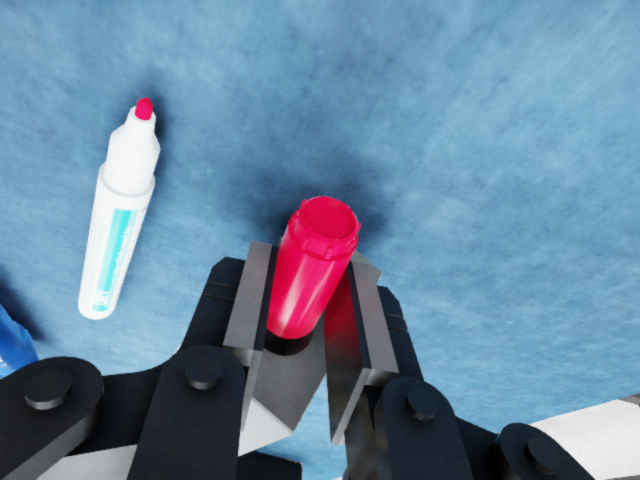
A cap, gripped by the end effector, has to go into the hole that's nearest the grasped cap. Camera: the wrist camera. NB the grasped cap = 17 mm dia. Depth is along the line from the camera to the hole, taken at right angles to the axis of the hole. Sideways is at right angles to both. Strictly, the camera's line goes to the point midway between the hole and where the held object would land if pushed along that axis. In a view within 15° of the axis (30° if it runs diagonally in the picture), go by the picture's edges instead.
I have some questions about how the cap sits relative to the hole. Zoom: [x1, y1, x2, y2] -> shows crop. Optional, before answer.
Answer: [210, 150, 500, 440]
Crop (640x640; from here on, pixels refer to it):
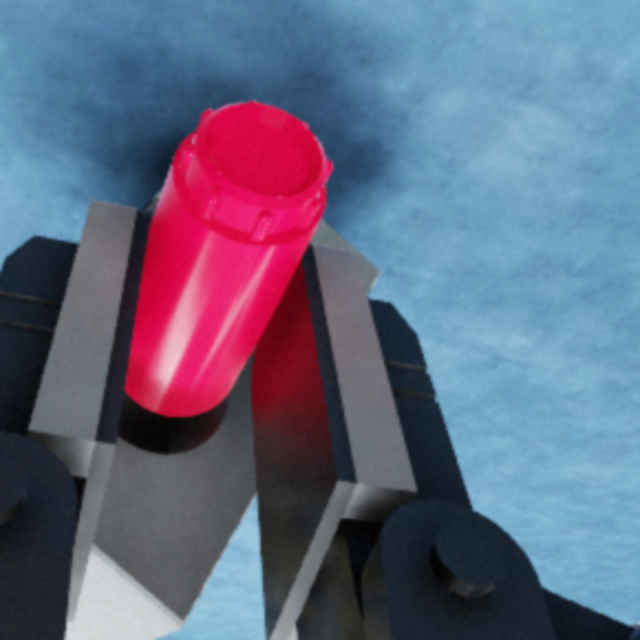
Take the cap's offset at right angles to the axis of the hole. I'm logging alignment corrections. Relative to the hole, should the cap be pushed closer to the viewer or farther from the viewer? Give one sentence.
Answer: It should be pushed closer to the viewer.
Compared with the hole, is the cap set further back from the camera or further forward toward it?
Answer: Further back
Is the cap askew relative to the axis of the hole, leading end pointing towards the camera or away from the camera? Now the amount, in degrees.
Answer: 8° away
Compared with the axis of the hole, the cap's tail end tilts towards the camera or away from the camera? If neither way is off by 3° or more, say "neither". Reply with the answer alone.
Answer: towards
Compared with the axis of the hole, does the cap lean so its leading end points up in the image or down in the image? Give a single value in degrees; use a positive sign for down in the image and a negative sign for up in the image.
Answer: +12
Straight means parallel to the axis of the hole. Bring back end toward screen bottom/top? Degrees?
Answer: Toward screen bottom, 12°
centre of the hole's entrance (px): x=159, y=375
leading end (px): x=174, y=359
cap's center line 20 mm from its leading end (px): x=208, y=279
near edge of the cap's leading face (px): x=131, y=400
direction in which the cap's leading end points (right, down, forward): [-0.26, 0.60, 0.76]
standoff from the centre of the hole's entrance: 3 mm
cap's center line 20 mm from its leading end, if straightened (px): x=248, y=293
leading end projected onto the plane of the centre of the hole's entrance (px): x=166, y=366
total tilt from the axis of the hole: 15°
